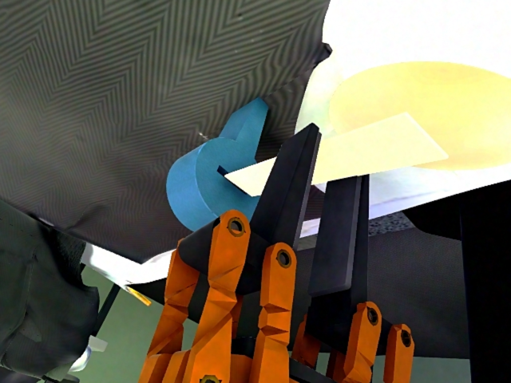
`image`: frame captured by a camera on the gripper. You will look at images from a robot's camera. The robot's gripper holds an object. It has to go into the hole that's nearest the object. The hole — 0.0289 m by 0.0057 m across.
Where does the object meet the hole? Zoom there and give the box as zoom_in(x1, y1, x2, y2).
zoom_in(180, 130, 300, 250)
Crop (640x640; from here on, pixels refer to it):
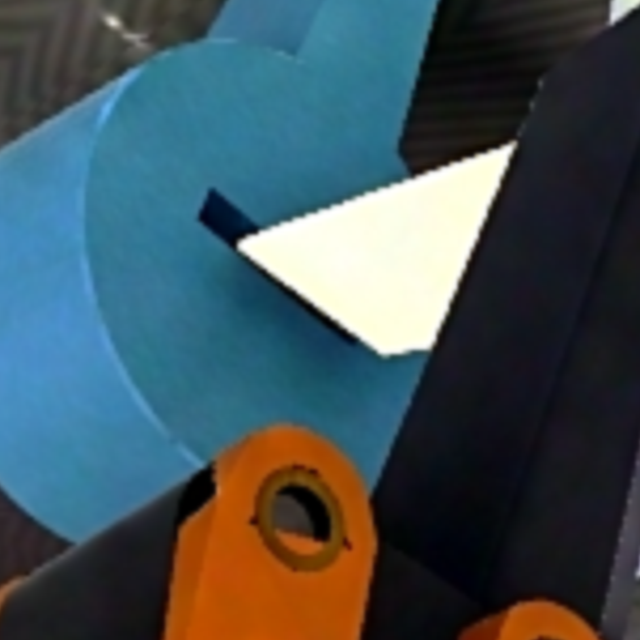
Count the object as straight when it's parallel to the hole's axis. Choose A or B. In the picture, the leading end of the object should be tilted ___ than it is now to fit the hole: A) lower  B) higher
A
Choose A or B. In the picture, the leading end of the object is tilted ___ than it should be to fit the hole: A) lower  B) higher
B
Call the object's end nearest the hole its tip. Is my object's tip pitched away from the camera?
Yes.
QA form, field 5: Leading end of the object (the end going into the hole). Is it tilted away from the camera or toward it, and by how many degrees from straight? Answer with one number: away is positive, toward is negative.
18°
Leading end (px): (313, 298)
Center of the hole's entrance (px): (283, 268)
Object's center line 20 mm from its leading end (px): (387, 278)
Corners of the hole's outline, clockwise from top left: (211, 186), (364, 315), (353, 348), (196, 219)
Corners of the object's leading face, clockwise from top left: (242, 238), (388, 346), (382, 356), (236, 248)
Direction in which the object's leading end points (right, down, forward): [-0.48, 0.10, 0.87]
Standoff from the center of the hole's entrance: 3.6 mm
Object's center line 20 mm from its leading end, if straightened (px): (419, 253)
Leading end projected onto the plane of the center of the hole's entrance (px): (295, 305)
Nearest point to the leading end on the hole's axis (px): (301, 260)
